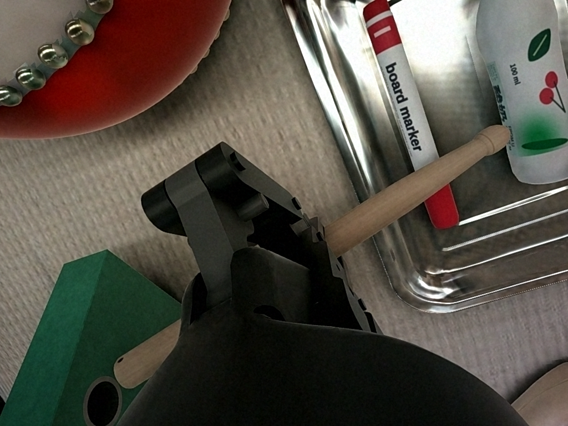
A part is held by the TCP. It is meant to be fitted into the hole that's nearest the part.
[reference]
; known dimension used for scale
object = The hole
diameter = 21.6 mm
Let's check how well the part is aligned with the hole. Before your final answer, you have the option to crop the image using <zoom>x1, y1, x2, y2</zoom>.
<zoom>20, 226, 220, 426</zoom>
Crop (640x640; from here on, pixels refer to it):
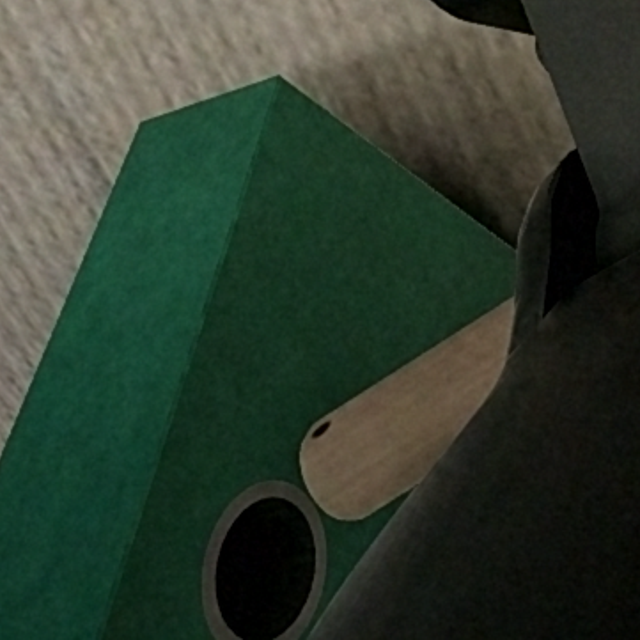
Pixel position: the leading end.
[332, 474]
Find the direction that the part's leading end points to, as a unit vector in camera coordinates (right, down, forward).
[-0.84, 0.54, -0.01]
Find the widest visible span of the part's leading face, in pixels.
104
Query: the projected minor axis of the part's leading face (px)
64
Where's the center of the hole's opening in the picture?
[268, 567]
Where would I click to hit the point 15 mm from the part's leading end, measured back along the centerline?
[411, 424]
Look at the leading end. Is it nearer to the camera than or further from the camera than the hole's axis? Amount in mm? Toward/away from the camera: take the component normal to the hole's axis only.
8.2 mm nearer
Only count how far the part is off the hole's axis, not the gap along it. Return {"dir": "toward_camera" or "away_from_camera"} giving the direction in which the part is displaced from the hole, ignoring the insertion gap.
{"dir": "toward_camera"}
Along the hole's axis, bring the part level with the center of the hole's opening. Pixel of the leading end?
[227, 500]
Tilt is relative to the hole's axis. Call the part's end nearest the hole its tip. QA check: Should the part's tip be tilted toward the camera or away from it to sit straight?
The tip should be tilted 6° away from the camera.
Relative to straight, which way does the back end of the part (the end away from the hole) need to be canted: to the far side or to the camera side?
Camera side
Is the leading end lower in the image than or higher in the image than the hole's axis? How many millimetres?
11.6 mm higher
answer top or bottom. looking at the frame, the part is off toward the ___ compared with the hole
top
